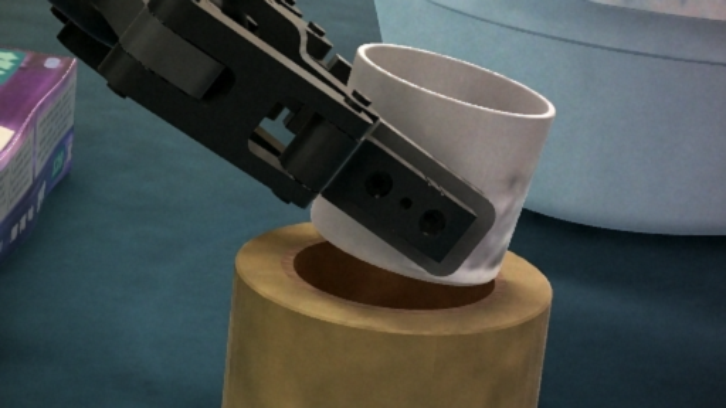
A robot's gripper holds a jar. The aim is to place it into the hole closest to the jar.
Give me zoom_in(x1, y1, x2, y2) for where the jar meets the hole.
zoom_in(190, 48, 550, 408)
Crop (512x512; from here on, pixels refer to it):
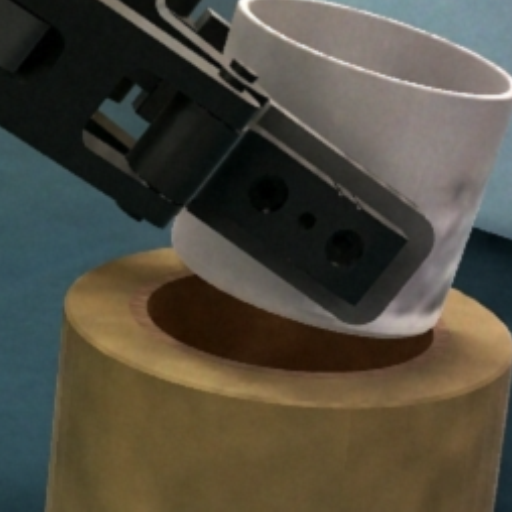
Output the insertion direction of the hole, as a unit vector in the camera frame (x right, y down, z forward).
[-0.10, 0.94, 0.32]
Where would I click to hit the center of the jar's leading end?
(301,286)
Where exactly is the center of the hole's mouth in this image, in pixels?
(290,319)
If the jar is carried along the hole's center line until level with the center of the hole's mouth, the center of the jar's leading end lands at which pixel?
(296,330)
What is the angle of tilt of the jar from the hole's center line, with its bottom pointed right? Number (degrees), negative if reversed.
-11
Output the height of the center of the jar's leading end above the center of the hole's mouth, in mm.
8.1 mm
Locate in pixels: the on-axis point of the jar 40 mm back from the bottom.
(371,70)
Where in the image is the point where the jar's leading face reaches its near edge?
(299,325)
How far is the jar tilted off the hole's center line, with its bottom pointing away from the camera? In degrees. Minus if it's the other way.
-4
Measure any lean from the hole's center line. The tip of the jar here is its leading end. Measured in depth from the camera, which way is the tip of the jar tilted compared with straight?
Toward the camera
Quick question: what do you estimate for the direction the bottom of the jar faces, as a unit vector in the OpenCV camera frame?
[-0.29, 0.92, 0.25]
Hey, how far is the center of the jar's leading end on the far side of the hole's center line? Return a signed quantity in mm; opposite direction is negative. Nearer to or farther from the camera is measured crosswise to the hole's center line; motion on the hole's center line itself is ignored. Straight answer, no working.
-5.2
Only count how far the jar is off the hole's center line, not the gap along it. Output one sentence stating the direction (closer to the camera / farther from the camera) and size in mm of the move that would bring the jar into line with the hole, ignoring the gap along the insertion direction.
Move it 5.2 mm farther from the camera.
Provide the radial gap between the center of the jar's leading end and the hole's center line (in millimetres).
5.4 mm
